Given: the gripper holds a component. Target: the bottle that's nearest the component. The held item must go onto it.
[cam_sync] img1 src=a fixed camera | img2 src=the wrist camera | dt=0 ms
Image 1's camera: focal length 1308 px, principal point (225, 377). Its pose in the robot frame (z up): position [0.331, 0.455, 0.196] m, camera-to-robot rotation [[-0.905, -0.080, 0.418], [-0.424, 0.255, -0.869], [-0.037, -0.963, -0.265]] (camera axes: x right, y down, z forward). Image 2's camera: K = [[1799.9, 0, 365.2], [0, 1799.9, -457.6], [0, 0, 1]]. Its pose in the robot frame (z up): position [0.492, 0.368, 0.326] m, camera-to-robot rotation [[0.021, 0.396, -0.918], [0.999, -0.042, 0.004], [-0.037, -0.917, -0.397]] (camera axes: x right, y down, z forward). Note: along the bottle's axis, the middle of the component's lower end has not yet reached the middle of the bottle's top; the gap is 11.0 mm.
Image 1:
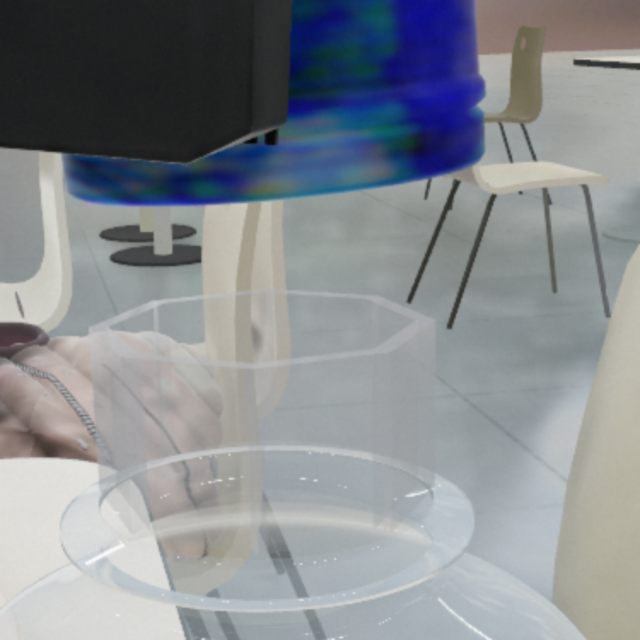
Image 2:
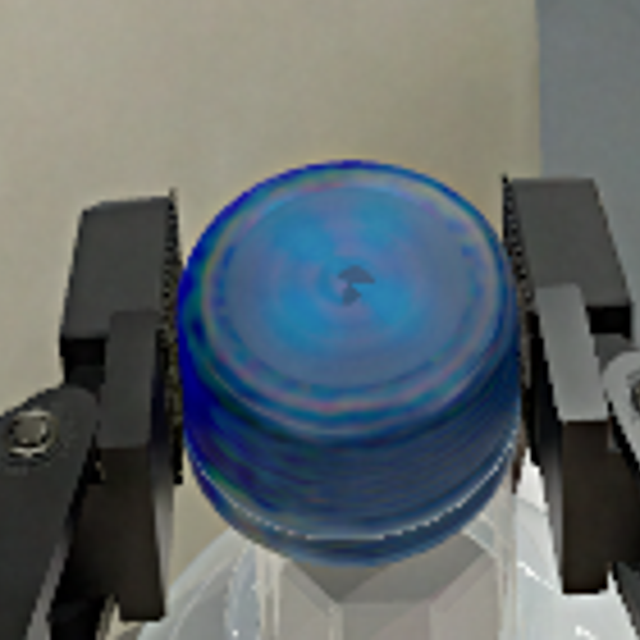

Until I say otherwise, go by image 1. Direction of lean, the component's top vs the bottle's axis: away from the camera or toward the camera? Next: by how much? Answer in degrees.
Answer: 0°
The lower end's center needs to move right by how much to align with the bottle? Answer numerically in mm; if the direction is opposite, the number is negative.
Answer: -1.3
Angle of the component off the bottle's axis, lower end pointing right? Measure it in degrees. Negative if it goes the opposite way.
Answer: 3
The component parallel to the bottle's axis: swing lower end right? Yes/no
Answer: no
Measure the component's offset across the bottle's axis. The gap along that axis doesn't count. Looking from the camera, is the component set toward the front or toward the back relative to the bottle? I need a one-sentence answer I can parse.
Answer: It is set toward the back.
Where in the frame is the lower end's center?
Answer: (274, 174)
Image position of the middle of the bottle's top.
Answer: (261, 323)
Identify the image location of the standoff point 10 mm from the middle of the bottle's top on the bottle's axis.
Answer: (257, 192)
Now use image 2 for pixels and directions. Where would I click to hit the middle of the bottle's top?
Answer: (384, 495)
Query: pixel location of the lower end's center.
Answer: (351, 411)
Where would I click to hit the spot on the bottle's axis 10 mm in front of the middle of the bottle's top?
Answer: (381, 419)
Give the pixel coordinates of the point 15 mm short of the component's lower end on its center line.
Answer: (347, 298)
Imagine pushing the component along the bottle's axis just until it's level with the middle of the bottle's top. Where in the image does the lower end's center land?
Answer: (355, 494)
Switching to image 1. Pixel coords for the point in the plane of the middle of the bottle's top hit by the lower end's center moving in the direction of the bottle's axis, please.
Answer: (277, 316)
